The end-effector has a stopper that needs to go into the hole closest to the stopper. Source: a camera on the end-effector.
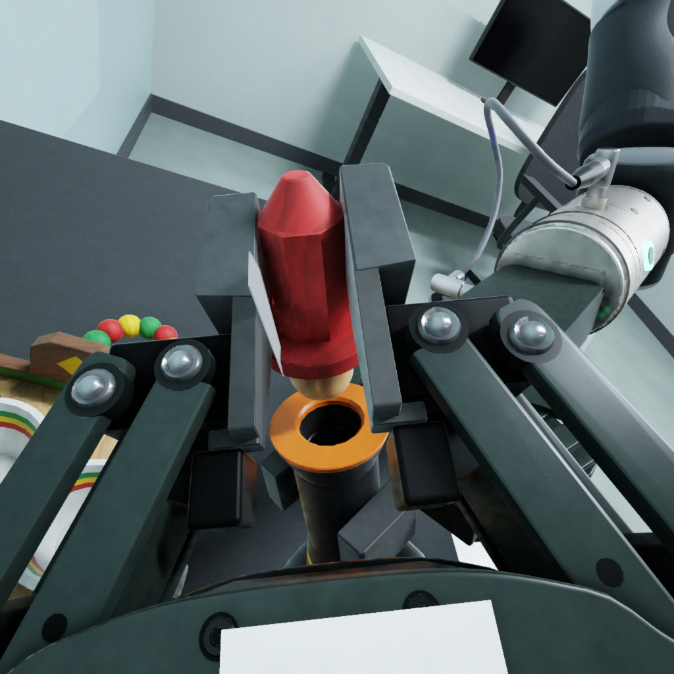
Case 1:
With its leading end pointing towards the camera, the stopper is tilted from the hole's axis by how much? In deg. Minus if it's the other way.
-13

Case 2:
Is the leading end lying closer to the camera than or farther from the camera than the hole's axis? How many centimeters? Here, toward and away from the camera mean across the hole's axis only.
Farther, 0.38 cm

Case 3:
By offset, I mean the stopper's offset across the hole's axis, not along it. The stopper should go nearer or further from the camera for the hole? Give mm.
Nearer, 3.8 mm.
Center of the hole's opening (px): (329, 419)
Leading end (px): (322, 378)
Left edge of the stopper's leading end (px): (292, 382)
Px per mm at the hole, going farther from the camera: 3.1
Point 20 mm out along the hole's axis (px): (319, 346)
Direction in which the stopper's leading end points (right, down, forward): [0.06, 0.71, 0.70]
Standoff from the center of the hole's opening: 0.89 cm
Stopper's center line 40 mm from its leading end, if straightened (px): (295, 192)
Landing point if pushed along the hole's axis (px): (326, 408)
